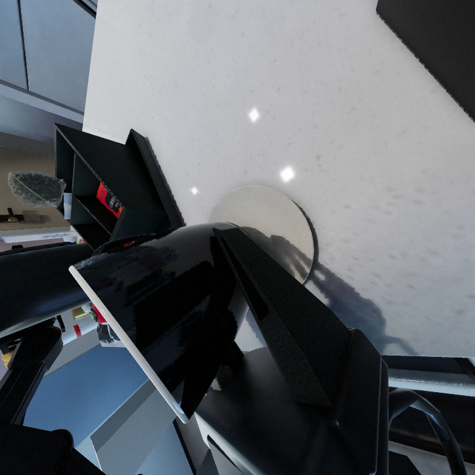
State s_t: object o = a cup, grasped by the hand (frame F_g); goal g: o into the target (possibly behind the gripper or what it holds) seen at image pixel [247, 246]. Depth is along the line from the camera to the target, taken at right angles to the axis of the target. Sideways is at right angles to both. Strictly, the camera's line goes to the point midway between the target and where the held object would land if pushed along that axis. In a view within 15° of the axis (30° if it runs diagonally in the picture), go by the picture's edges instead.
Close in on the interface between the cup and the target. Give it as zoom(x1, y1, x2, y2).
zoom(80, 90, 370, 380)
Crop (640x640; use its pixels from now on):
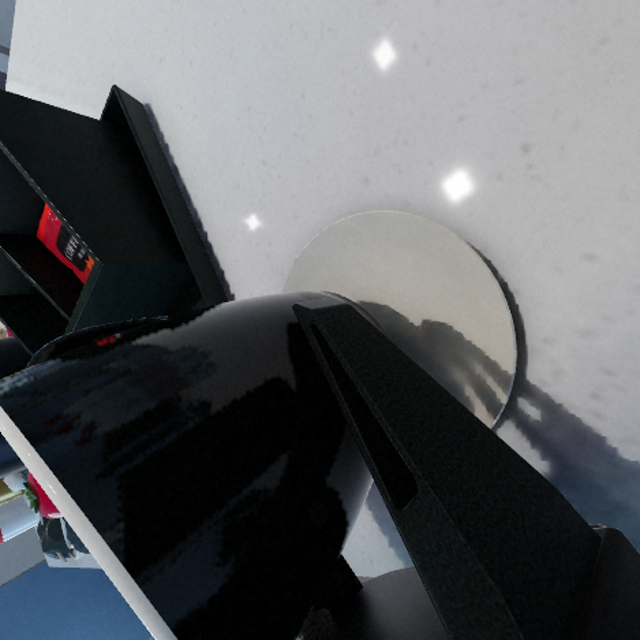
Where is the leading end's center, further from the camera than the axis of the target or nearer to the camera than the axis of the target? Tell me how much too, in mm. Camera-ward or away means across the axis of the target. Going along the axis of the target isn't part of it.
12.2 mm further
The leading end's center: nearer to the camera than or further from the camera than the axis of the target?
further
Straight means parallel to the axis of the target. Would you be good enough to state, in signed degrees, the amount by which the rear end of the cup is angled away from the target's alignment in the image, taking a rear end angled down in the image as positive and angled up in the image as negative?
+11°
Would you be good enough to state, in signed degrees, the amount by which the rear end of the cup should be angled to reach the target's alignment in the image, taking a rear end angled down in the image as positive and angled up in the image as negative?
-11°
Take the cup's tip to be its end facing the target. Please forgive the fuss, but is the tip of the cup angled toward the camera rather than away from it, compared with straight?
Yes
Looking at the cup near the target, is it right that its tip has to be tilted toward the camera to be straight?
No
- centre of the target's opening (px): (370, 345)
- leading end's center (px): (334, 359)
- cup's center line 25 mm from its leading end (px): (297, 390)
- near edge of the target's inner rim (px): (490, 288)
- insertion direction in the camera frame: [0.53, -0.18, 0.83]
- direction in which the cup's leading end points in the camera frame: [0.54, -0.40, 0.74]
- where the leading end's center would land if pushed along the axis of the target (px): (349, 351)
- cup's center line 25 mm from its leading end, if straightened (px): (297, 376)
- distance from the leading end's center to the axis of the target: 12.3 mm
